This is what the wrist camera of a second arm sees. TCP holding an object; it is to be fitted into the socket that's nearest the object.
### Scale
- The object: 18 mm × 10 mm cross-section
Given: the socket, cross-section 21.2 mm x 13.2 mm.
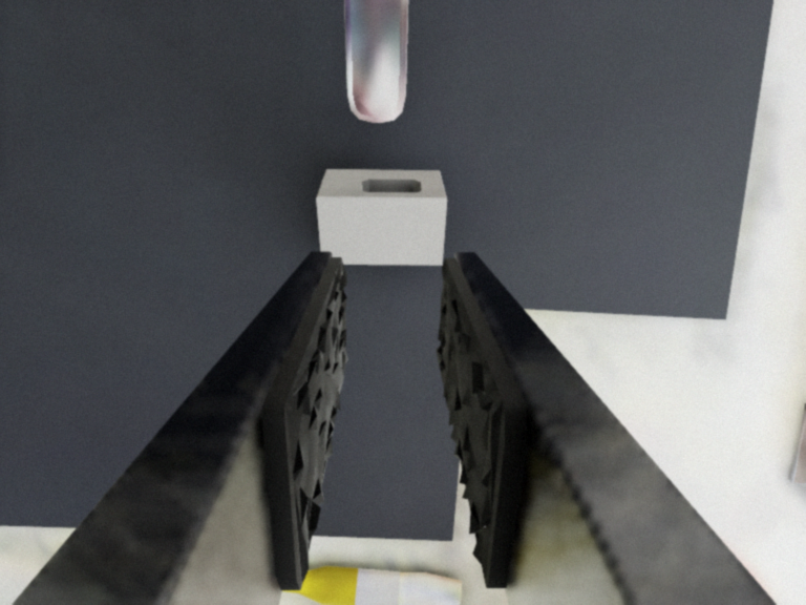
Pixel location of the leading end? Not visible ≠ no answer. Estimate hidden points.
(377, 120)
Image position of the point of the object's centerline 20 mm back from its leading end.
(377, 51)
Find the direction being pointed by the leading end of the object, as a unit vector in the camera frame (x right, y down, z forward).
[-0.03, 0.84, 0.54]
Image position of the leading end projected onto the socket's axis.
(391, 118)
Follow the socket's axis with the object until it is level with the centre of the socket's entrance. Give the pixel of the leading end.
(377, 188)
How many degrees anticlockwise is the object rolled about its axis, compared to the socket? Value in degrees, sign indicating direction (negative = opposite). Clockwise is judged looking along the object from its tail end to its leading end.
-3
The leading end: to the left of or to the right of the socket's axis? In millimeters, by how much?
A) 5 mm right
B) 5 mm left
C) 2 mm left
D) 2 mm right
B
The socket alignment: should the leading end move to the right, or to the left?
Right
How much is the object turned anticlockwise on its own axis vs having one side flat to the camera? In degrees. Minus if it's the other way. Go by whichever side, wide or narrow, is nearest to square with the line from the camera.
-4
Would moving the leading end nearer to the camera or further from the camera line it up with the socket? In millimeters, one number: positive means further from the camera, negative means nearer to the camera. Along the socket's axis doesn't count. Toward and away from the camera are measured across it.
3
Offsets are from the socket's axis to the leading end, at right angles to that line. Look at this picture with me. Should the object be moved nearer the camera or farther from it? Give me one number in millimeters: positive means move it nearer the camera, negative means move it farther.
-3 mm
